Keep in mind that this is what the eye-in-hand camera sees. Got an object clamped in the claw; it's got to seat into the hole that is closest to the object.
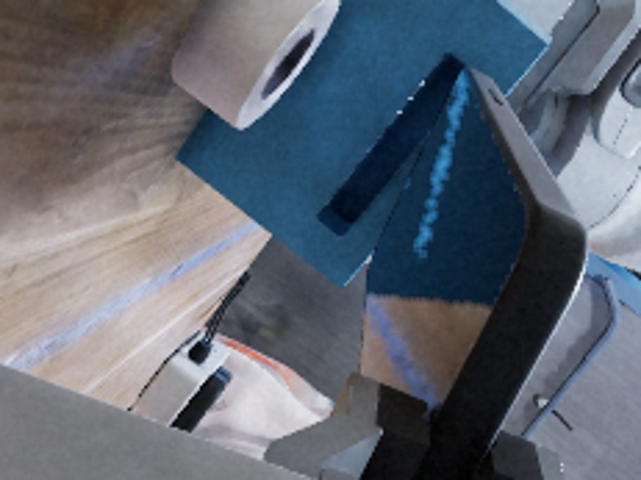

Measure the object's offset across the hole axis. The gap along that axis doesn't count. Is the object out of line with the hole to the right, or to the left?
right

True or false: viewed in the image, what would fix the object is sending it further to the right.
False

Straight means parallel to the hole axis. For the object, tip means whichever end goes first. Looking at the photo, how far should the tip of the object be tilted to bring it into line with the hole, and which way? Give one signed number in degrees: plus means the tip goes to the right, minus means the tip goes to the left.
13°

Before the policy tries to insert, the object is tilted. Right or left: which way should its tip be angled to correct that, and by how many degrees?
Right, 13 degrees

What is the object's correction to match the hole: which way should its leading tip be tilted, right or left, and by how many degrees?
Right, 13 degrees

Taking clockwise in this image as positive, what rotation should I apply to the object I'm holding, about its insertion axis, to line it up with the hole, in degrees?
+13°

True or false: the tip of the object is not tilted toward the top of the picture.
True

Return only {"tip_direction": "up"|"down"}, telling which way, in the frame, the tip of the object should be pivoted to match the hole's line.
{"tip_direction": "up"}

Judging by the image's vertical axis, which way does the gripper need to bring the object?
Up

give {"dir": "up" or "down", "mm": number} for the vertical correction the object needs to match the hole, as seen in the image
{"dir": "up", "mm": 4.0}
